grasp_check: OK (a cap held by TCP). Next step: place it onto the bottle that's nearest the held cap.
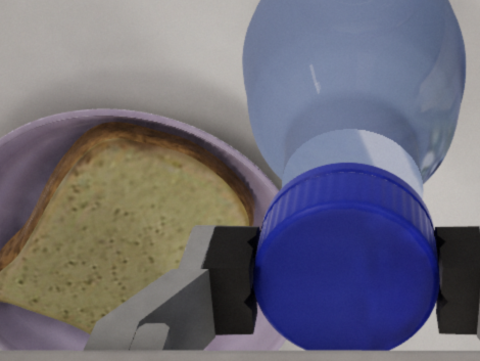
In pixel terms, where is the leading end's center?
(347, 239)

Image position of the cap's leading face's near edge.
(349, 161)

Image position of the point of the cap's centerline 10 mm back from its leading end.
(346, 264)

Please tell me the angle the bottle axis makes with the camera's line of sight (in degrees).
33.9

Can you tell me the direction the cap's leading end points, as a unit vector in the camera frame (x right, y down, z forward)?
[0.00, -0.32, 0.95]

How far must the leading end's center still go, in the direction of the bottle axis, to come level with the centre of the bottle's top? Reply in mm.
11 mm

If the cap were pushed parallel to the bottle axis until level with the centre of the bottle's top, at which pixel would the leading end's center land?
(348, 212)

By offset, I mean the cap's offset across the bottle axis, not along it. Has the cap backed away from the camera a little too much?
Yes

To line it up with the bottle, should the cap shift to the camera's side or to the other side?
the camera's side

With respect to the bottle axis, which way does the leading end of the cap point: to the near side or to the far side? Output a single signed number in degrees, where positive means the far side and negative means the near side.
6.2

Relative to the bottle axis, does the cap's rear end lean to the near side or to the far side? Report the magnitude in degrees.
6.2 deg to the near side

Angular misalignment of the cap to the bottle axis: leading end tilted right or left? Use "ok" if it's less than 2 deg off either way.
ok
